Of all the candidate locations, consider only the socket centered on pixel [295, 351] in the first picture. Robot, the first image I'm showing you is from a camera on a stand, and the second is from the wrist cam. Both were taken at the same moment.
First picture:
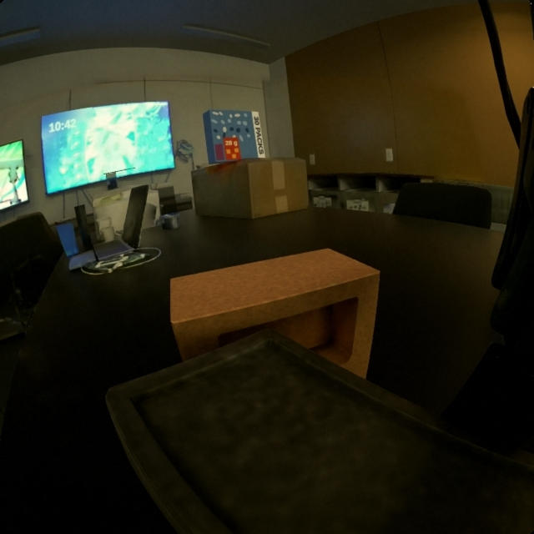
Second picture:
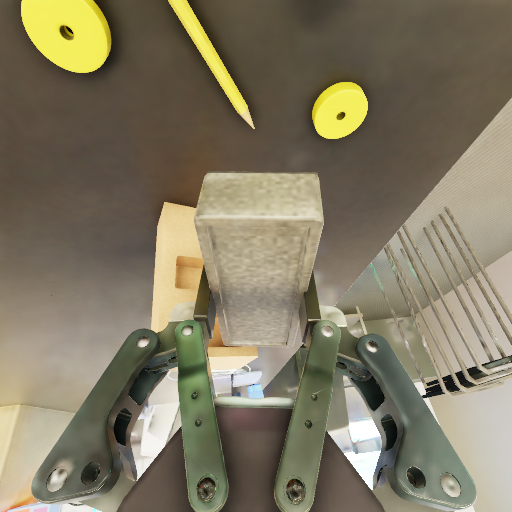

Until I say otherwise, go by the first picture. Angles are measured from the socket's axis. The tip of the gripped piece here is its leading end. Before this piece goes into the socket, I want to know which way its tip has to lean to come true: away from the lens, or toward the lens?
Away from the lens

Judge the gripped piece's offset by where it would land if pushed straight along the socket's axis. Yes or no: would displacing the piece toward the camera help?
No

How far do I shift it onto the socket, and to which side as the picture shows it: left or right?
31.6 mm to the right

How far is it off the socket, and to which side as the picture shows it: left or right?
31.6 mm to the left

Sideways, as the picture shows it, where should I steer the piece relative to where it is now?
Further right

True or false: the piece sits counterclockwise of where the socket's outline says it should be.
False.

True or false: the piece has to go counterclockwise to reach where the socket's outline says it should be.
True.

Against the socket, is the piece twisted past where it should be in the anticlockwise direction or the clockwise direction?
clockwise

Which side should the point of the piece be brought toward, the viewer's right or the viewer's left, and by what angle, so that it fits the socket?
The viewer's right, 24°

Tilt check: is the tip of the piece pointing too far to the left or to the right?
left

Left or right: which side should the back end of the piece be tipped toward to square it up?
Left
